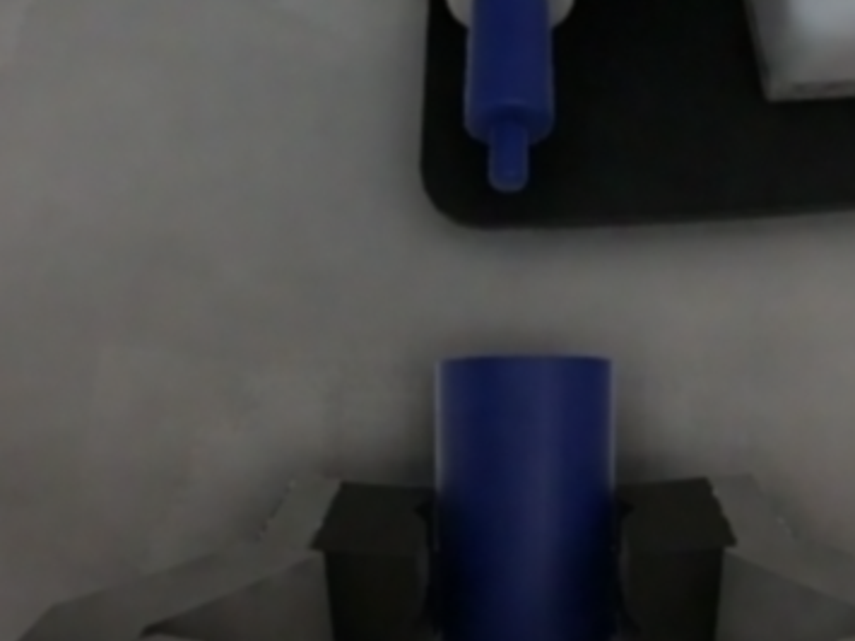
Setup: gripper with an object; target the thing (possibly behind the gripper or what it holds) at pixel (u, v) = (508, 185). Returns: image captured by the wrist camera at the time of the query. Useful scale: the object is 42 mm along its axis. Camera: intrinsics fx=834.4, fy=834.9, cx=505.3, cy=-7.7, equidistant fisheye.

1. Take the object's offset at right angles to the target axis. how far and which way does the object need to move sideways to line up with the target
1.7 mm left
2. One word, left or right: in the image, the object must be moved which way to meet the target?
left
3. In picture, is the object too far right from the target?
Yes
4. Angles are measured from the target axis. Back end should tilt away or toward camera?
toward
